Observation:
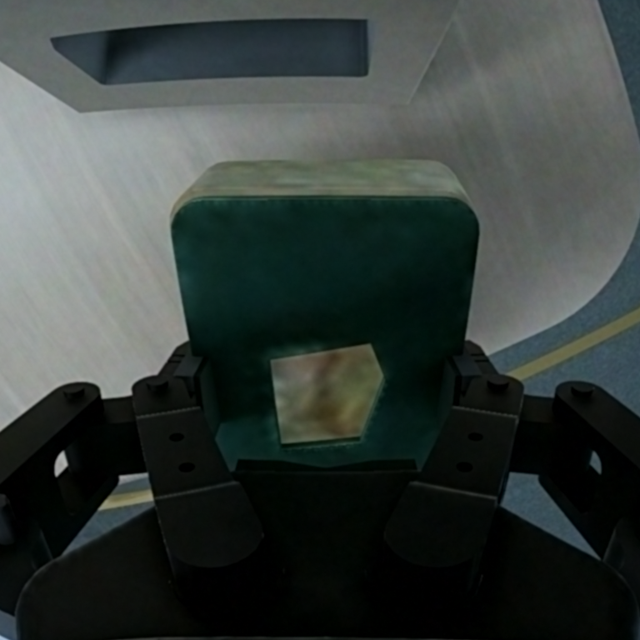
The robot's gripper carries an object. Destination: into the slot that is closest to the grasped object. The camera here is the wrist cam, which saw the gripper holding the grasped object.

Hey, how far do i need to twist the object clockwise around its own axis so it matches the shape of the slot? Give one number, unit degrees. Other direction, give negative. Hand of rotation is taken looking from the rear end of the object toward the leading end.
1
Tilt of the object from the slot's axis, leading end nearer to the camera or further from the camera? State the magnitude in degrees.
nearer, 27°
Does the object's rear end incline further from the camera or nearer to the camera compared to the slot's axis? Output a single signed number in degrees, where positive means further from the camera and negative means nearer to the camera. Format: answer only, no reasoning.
27
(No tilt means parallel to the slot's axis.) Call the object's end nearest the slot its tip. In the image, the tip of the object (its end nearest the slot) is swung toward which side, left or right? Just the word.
left
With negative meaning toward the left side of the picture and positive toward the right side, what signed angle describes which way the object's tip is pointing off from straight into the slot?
-4°
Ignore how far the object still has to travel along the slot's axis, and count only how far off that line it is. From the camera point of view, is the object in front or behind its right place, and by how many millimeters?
Behind, 1.1 mm
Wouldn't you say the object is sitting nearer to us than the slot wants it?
No
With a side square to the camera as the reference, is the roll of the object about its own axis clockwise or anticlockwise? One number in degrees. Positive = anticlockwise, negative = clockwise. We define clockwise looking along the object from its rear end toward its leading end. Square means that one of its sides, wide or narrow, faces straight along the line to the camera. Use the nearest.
1
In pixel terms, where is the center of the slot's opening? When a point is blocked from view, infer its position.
(214, 53)
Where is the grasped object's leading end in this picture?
(323, 172)
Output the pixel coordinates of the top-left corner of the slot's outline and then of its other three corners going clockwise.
(42, 38), (380, 19), (367, 77), (99, 86)
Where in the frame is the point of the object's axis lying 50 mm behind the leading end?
(325, 348)
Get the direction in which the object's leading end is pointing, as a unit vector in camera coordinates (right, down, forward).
[0.00, -0.91, -0.43]
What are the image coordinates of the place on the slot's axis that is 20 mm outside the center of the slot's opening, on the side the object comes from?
(209, 131)
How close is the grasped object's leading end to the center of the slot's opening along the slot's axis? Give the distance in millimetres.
29.2 mm
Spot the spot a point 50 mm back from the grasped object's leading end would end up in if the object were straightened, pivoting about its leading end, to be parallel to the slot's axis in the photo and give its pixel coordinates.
(323, 385)
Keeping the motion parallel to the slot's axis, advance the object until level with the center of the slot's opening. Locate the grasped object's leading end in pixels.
(324, 57)
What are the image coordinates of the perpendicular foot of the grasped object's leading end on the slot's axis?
(208, 170)
